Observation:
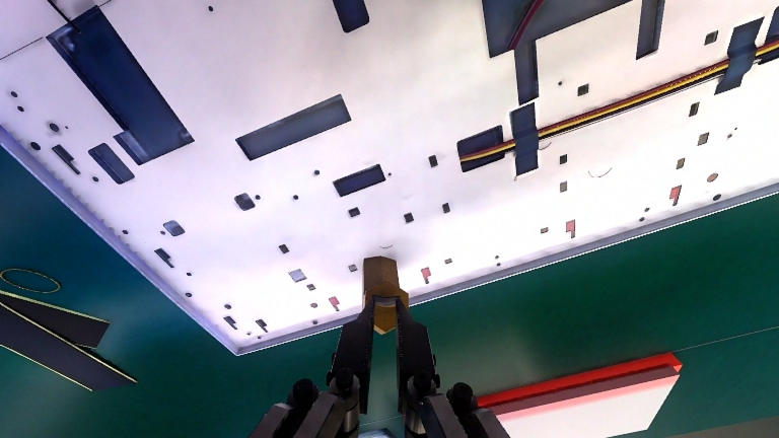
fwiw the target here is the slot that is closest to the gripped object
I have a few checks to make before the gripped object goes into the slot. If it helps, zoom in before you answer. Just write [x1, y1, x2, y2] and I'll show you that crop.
[340, 260, 450, 370]
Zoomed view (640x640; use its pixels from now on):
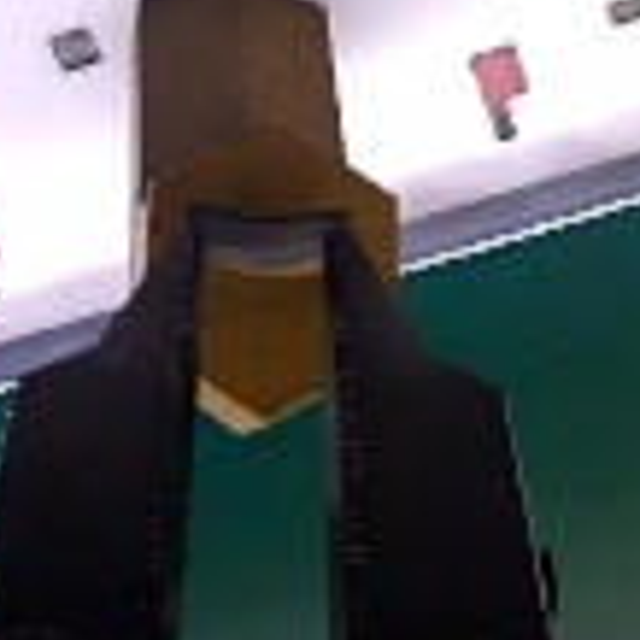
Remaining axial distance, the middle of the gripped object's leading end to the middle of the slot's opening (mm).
Hard to tell from nearly end-on: roughly 0 to 16 mm. A look from the side would settle it.
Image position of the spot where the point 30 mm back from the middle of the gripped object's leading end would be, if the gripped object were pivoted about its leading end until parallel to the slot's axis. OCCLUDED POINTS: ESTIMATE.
x=301, y=220
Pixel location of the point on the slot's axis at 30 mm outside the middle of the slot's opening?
x=312, y=224
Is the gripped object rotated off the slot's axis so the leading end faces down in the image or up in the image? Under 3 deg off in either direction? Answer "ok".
ok
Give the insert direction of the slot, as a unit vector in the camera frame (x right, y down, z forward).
[-0.13, 0.42, 0.90]
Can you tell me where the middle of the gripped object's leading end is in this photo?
x=263, y=263
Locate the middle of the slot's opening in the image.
x=273, y=265
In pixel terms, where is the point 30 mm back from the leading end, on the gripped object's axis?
x=268, y=217
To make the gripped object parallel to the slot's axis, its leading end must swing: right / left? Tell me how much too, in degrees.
left, 6 deg
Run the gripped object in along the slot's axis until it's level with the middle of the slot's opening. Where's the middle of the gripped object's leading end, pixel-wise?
x=259, y=266
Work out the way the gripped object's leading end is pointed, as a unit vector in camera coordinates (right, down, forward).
[-0.03, 0.43, 0.90]
